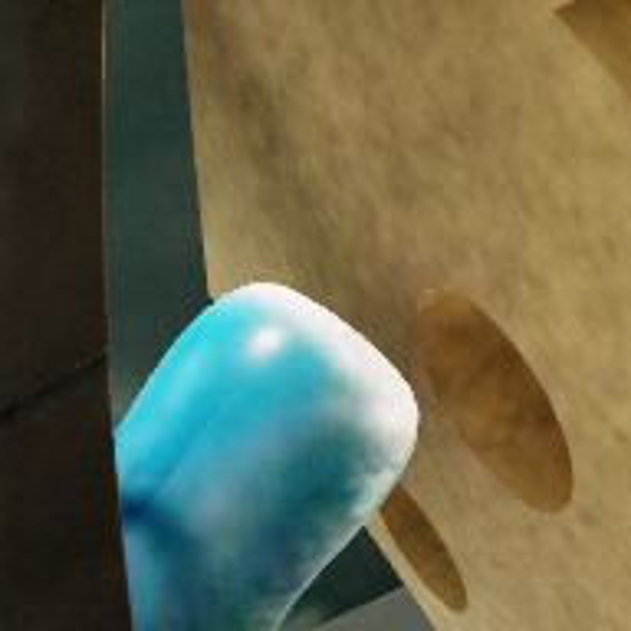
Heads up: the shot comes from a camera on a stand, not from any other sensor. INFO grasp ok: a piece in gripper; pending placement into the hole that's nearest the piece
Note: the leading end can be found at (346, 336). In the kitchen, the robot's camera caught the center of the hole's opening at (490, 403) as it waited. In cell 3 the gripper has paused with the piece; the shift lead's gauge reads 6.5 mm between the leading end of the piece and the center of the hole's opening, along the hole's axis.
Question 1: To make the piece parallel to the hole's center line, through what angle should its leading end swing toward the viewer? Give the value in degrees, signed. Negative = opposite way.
-8.0

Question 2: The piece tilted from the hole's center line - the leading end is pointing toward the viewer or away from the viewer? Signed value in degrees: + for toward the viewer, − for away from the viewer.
8.0

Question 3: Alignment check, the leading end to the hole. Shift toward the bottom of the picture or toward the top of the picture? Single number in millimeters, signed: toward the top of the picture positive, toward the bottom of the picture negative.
-8.8

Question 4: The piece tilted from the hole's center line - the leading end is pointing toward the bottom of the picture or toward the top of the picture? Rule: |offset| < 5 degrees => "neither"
Up

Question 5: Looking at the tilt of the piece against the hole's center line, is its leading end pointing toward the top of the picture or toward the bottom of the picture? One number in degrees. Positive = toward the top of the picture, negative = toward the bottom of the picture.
21.0

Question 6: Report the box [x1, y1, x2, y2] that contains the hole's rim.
[415, 288, 574, 514]

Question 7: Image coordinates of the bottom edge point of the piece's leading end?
(430, 404)

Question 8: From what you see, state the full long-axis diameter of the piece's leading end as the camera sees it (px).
215

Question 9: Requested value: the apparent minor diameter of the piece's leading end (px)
35

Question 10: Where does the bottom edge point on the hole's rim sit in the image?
(554, 514)

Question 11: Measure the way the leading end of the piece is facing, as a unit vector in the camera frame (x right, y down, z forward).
[0.61, -0.79, 0.12]

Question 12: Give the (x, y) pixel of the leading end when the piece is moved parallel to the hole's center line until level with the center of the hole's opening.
(425, 292)
